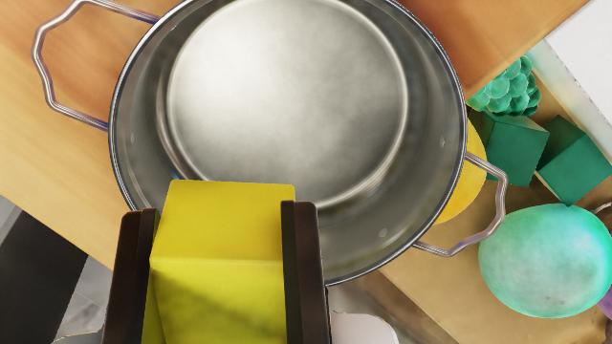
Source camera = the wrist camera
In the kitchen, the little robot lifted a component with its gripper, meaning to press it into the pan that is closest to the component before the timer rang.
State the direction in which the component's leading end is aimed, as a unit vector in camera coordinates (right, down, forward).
[-0.04, -0.51, 0.86]
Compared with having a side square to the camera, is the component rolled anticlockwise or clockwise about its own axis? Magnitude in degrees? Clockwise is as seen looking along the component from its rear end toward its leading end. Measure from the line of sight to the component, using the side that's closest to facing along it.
Anticlockwise, 3.7 deg
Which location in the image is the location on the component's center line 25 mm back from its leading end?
(224, 306)
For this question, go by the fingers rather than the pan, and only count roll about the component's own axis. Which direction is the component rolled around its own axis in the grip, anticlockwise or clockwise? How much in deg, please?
Clockwise, 6.6 deg
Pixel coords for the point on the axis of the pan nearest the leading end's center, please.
(293, 211)
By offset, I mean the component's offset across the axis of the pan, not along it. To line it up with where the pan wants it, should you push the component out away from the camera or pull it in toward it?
Pull in
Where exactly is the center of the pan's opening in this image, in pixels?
(290, 153)
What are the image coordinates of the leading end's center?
(232, 234)
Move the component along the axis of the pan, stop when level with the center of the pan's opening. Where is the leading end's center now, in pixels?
(237, 174)
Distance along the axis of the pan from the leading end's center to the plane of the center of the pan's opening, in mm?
29 mm
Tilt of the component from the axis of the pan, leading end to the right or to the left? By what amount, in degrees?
Right, 0.3 deg
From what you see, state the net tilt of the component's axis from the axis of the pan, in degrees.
1.1 deg
